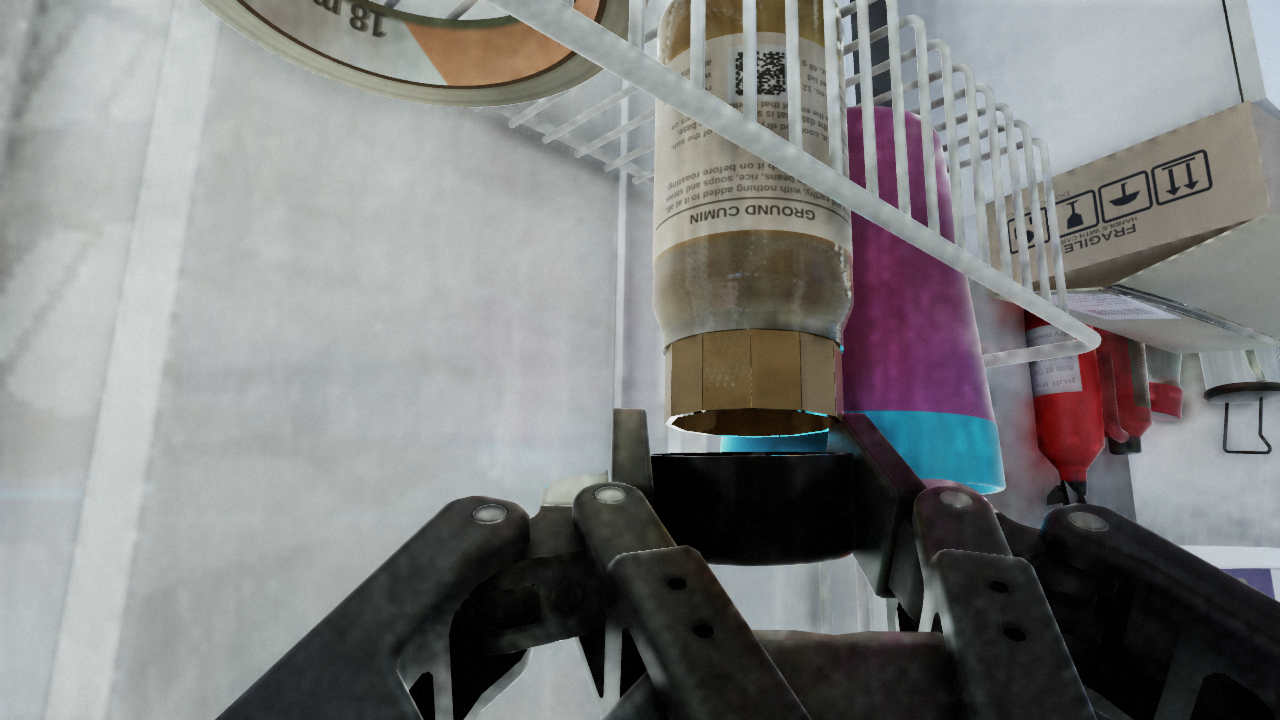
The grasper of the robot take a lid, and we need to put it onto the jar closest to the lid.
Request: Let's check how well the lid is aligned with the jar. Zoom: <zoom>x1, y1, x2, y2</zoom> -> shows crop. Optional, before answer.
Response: <zoom>550, 260, 910, 620</zoom>
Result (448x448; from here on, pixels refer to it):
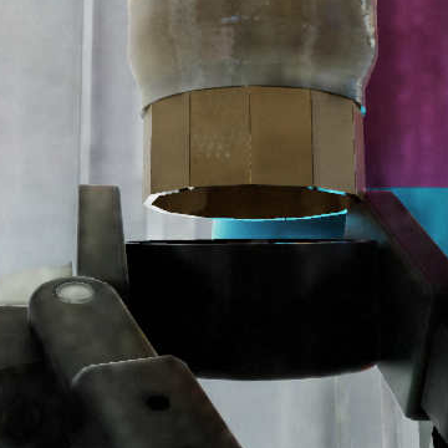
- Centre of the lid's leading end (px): [241, 241]
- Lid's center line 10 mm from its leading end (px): [243, 302]
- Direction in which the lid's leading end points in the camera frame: [-0.01, -0.99, 0.10]
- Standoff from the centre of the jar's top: 6.7 mm
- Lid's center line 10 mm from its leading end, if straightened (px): [241, 302]
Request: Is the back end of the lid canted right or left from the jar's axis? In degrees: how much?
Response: 1° right
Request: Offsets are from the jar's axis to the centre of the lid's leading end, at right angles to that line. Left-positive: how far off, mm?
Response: 2.0 mm
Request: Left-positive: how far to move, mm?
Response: -2.0 mm
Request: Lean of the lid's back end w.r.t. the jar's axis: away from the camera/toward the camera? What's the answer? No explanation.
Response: Away
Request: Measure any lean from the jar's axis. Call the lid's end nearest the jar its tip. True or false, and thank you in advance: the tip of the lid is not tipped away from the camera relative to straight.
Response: True
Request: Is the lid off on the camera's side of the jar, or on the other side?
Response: the camera's side
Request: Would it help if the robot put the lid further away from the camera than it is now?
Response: Yes
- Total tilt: 8°
